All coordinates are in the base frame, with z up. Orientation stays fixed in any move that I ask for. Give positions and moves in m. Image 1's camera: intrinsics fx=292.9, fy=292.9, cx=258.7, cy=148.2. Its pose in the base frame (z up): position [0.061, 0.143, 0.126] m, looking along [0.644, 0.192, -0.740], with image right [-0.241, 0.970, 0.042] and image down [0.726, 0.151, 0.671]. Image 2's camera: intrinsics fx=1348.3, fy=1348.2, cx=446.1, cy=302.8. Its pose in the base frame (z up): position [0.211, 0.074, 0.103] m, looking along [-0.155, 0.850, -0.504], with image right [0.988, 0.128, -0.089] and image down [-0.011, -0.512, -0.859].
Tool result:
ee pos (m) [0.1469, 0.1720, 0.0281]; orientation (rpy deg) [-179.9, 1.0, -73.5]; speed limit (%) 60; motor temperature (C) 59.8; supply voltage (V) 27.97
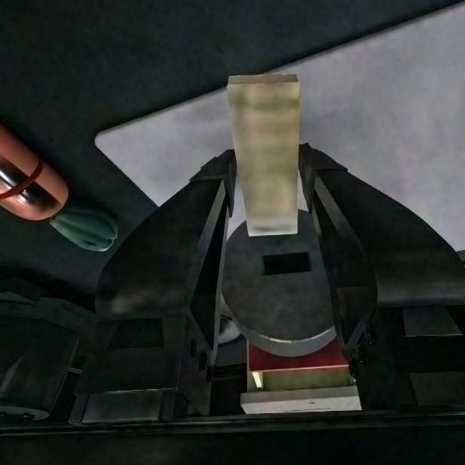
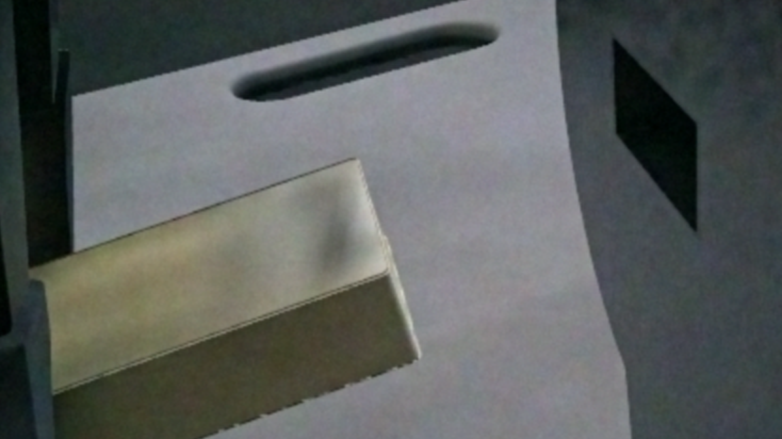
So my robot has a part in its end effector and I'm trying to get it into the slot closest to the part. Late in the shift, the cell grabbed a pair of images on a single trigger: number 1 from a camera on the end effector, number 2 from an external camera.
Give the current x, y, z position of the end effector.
[0.1469, 0.1720, 0.0281]
